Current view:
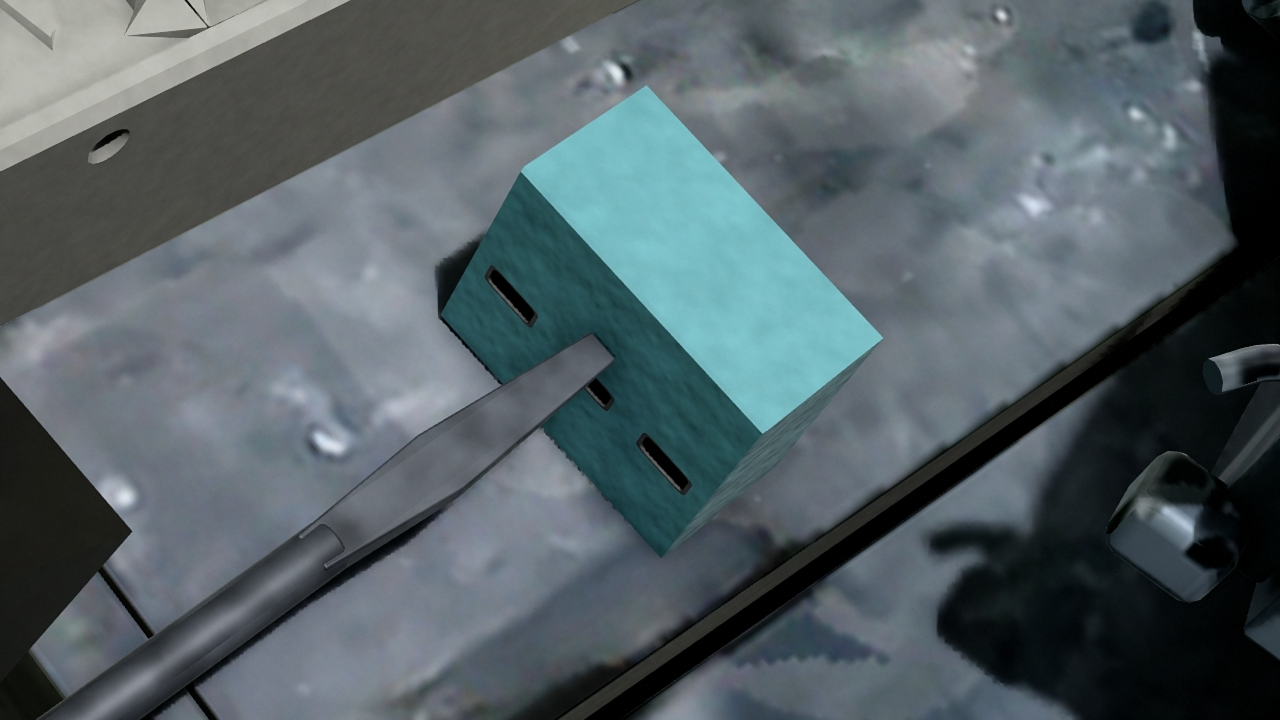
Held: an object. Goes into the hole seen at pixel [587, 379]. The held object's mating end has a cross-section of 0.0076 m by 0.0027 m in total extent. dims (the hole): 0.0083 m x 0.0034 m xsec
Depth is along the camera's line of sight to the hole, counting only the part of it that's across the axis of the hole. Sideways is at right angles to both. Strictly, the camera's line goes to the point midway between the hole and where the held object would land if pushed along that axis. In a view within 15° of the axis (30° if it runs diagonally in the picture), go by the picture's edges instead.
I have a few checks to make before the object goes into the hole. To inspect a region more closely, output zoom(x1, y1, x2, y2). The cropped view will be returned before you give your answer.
zoom(440, 270, 640, 470)
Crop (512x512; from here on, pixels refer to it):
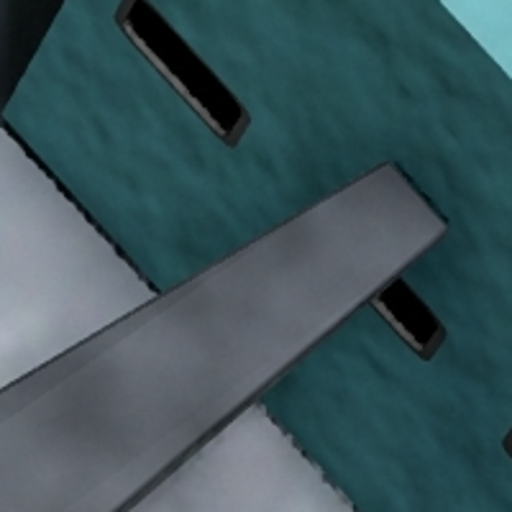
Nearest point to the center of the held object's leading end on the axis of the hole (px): (373, 283)
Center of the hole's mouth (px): (376, 281)
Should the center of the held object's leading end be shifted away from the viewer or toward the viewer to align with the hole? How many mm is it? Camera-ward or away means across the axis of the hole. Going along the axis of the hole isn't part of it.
8.3 mm away
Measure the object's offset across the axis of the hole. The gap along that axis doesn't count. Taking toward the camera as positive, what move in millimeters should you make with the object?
-8.3 mm
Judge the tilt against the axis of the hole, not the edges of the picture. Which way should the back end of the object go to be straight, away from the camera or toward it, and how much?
Toward the camera, 2 degrees.
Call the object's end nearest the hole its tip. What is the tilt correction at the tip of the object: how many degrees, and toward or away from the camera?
2° away from the camera
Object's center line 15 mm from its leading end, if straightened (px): (215, 344)
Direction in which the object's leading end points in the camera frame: [0.68, -0.50, 0.53]
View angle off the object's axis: 58 degrees
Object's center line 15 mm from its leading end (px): (211, 346)
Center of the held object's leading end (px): (417, 196)
